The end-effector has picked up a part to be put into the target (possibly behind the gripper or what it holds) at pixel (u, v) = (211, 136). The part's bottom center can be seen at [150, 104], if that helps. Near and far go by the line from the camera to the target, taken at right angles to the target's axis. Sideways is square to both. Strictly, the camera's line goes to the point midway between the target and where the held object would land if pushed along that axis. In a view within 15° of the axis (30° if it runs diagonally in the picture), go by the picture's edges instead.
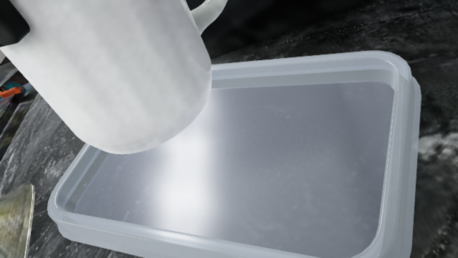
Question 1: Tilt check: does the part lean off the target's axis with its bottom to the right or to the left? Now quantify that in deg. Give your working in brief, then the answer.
Bottom at [150, 104]
50 mm back along its center line: [99, 23]
If it were straight, that would be at [92, 25]
The difference has a component of 7.0 px to the right
At about 2.29 px/mm, that's 7.0 / 2.29 = 3.1 mm
Its tail end leans asin(3.1 / 50) = 4° that way, so its bottom points to the left
So: 4° left

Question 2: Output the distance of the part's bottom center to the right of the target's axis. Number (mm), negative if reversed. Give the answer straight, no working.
-18.3

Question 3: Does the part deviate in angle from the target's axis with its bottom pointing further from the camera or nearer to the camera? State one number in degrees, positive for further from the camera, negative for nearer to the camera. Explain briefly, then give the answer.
If it were straight, the part would be seen about 59° from end-on
It's seen about 56° from end-on
Its tail end leans 59 - 56 = 3° nearer to the camera, so its bottom points further from the camera
So: 3

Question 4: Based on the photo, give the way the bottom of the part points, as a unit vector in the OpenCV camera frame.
[0.31, 0.67, 0.67]

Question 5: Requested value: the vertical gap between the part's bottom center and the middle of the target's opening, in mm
43.1

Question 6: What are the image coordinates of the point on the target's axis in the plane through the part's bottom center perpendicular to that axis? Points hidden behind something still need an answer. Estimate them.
[178, 83]

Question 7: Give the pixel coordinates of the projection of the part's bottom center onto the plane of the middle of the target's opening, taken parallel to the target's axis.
[187, 155]

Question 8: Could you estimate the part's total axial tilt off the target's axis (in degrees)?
4
